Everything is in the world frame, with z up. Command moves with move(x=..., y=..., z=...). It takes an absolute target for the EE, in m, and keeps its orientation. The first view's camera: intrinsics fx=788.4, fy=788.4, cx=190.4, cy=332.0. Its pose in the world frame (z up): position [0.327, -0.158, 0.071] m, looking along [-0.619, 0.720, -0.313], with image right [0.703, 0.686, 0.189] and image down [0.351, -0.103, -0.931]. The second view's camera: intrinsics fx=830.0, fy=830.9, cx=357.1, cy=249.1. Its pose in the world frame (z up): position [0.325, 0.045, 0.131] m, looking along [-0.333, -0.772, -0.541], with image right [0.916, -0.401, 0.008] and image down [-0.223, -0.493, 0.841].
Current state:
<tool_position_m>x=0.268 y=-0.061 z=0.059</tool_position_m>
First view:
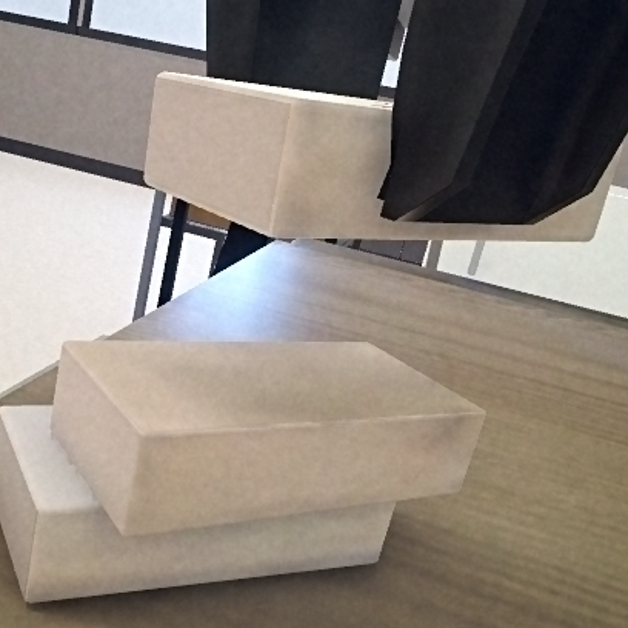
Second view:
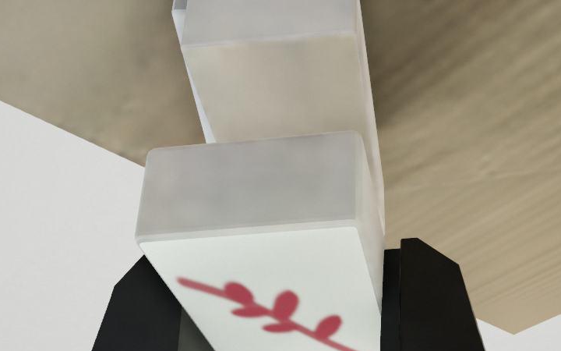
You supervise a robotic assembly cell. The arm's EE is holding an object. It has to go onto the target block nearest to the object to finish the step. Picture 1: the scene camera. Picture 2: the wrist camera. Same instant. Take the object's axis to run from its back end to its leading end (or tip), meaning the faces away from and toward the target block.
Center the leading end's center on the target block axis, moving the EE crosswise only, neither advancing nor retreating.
move(x=0.264, y=-0.068, z=0.059)
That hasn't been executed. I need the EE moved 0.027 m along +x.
move(x=0.295, y=-0.061, z=0.059)
